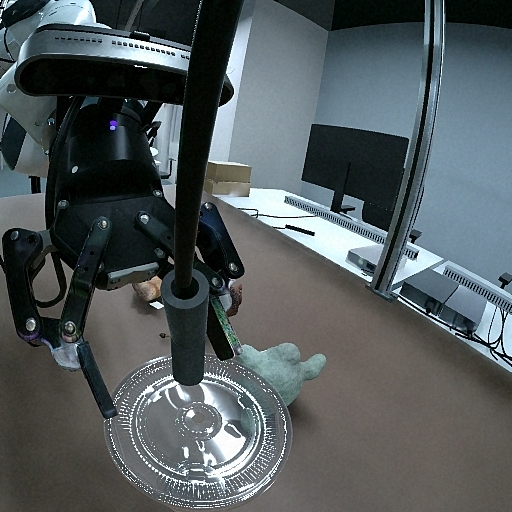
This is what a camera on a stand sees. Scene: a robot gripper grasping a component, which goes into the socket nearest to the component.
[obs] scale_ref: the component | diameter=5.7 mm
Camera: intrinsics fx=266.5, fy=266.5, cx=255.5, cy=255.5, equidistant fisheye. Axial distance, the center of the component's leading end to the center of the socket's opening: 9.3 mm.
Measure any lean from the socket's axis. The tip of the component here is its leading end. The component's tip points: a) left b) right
a

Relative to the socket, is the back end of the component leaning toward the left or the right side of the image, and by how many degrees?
Toward the right side, 2.8 degrees

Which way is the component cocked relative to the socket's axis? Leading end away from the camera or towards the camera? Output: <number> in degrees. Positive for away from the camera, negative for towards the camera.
6.6

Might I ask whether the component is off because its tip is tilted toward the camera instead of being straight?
No

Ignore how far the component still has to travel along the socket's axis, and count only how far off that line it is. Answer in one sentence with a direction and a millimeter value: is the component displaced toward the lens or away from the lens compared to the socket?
It is displaced 3.2 mm toward the lens.

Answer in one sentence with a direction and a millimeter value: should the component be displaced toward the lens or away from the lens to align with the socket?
It should be displaced 3.2 mm away from the lens.

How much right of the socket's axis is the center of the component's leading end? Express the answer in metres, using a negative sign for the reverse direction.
-0.0005

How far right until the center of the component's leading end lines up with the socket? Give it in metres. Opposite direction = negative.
0.0005

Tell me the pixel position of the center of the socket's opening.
x=184, y=287

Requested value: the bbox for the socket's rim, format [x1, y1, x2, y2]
[170, 274, 199, 299]

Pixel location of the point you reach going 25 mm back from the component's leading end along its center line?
x=185, y=236

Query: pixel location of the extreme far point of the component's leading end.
x=182, y=273

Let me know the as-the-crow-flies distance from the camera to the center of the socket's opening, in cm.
10.1 cm

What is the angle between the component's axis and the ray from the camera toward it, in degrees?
26.9

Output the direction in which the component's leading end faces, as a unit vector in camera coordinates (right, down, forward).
[-0.26, 0.53, 0.81]

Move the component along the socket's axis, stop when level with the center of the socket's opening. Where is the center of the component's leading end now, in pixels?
x=183, y=294
